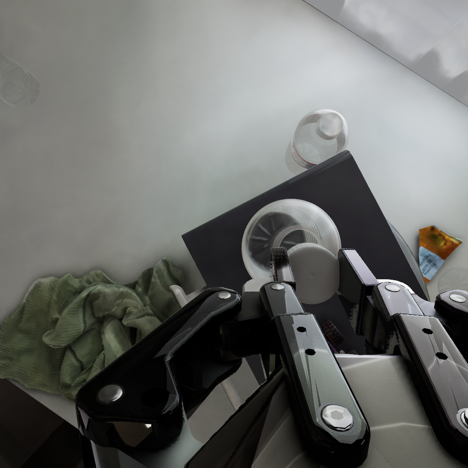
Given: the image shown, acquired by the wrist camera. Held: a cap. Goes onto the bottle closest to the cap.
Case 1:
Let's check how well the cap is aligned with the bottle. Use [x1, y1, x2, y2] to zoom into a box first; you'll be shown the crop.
[250, 190, 410, 350]
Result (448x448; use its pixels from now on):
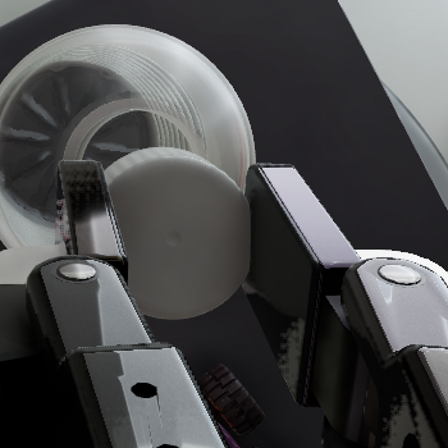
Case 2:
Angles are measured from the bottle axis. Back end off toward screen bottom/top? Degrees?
Toward screen bottom, 2°
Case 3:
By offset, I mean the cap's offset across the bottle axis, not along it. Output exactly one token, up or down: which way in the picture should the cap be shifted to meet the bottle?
up
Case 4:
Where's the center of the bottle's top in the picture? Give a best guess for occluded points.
(135, 170)
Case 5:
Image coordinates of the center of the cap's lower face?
(161, 226)
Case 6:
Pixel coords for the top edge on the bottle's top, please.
(135, 97)
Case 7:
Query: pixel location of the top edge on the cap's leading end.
(161, 146)
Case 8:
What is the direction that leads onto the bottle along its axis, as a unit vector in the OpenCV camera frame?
[0.04, -0.02, 1.00]
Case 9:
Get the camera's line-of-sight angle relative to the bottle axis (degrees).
9°
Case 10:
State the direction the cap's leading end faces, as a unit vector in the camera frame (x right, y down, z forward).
[0.05, -0.06, 1.00]
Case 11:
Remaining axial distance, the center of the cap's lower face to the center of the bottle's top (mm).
Hard to tell when looking along the axis: about 19 to 40 mm. A look from the side would help.
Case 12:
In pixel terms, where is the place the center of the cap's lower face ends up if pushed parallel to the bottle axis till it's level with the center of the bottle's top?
(140, 210)
